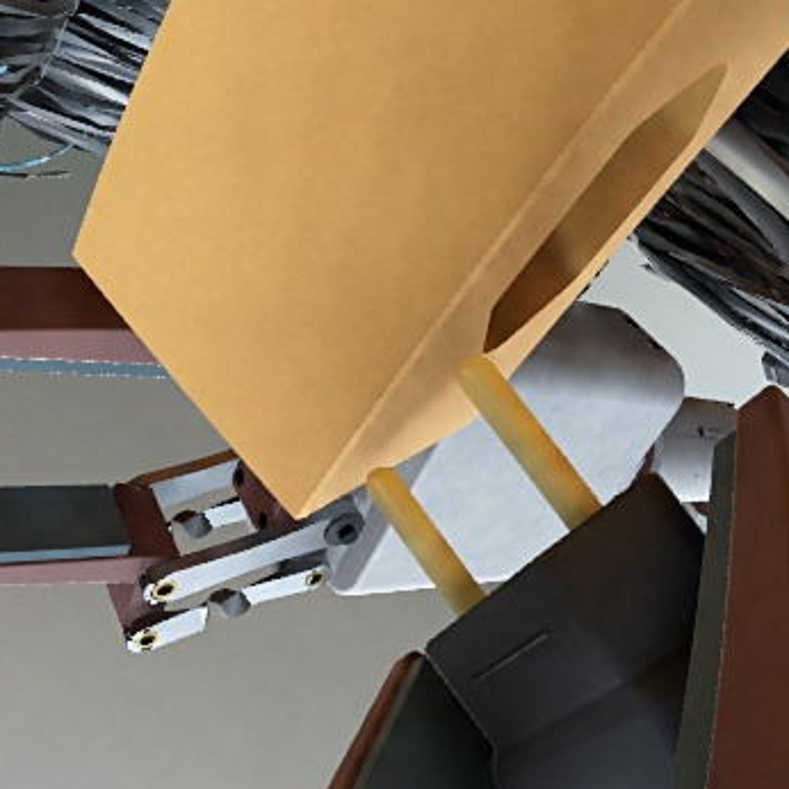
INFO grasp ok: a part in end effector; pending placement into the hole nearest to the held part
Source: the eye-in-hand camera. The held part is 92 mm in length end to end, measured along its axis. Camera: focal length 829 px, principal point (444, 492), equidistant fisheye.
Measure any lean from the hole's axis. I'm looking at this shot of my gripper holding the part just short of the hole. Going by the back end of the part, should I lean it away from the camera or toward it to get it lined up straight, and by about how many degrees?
Away from the camera, 3°
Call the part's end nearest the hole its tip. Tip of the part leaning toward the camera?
No
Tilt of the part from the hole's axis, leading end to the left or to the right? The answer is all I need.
right
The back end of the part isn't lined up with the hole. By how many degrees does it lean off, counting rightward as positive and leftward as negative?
-6°
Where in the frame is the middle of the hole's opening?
(599, 216)
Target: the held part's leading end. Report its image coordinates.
(416, 420)
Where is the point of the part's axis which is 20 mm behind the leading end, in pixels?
(536, 582)
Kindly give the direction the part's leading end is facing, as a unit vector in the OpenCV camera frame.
[-0.59, -0.79, 0.16]
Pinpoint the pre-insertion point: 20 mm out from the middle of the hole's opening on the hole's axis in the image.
(740, 353)
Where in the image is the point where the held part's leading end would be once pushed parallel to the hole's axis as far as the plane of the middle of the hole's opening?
(400, 404)
